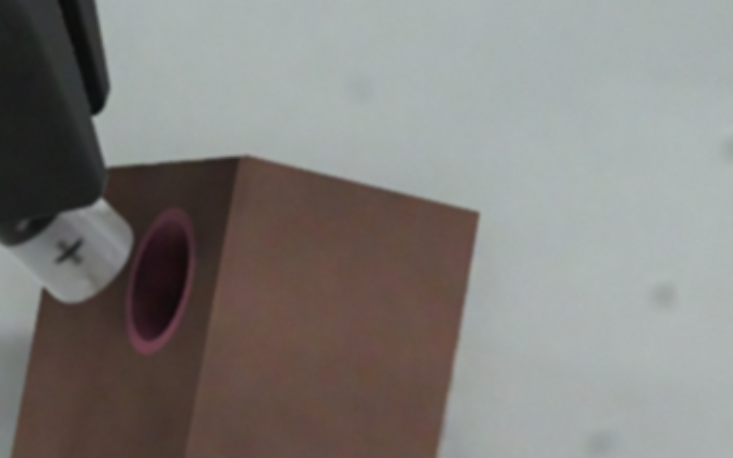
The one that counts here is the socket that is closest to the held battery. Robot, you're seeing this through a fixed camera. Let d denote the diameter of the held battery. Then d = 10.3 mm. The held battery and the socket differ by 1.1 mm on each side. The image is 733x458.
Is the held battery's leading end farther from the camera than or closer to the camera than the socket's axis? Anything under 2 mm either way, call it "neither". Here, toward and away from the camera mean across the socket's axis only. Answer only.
neither

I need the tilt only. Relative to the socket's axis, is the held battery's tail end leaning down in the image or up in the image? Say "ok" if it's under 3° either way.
up

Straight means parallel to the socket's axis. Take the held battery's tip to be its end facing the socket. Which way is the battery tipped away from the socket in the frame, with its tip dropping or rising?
dropping

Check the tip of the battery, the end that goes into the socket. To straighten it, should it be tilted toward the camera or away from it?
Toward the camera

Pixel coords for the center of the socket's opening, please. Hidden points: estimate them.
[160, 280]

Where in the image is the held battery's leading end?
[99, 267]

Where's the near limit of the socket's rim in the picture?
[185, 286]

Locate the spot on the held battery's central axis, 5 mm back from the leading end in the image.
[68, 238]

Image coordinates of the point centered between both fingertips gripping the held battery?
[51, 161]

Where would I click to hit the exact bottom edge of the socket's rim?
[145, 341]

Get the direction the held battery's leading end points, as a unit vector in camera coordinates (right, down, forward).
[0.62, 0.60, 0.51]

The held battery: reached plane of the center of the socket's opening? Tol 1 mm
no

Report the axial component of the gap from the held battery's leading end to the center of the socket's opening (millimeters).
6.9

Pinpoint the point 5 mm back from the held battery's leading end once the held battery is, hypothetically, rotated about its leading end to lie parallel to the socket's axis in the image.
[54, 257]

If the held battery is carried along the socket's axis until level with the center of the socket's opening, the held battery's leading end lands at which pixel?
[160, 282]

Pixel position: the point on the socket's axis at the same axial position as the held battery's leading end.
[98, 266]
